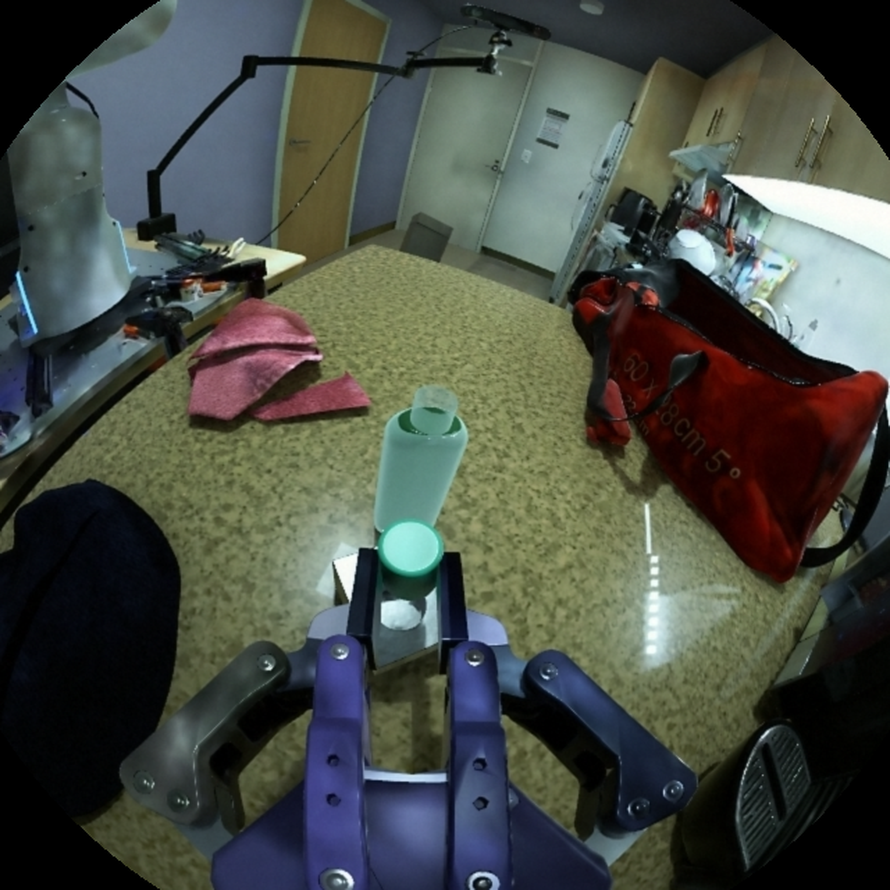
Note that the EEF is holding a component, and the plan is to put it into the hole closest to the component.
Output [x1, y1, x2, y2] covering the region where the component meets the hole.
[340, 500, 500, 660]
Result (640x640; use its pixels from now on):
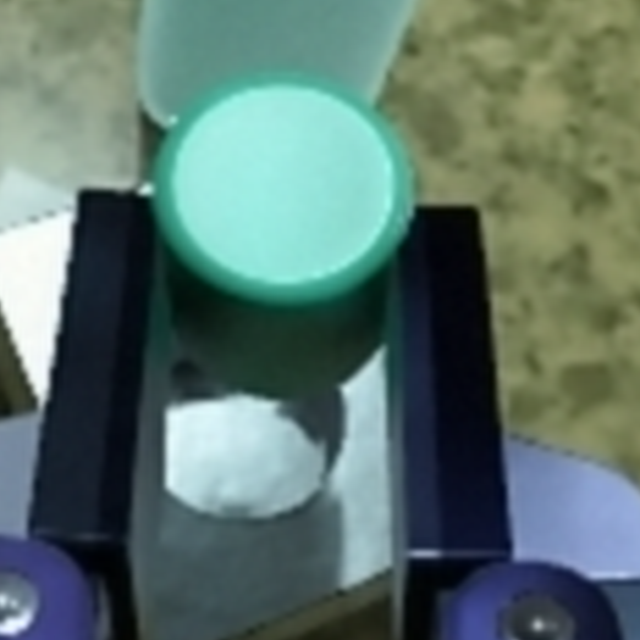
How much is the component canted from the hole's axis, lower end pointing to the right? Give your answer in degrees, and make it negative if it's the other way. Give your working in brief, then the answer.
Lower end at (280, 296)
20 mm back along its center line: (281, 209)
If it were straight, that would be at (313, 211)
The difference has a component of 31.1 px to the left
At about 11.54 px/mm, that's 31.1 / 11.54 = 2.7 mm
Its upper end leans asin(2.7 / 20) = 8° that way, so its lower end points to the right
Answer: 8
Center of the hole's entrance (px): (239, 413)
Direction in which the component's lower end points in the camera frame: [-0.08, 0.68, 0.73]
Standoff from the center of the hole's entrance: 34.6 mm
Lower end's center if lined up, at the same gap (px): (280, 311)
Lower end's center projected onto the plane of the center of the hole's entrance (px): (239, 400)
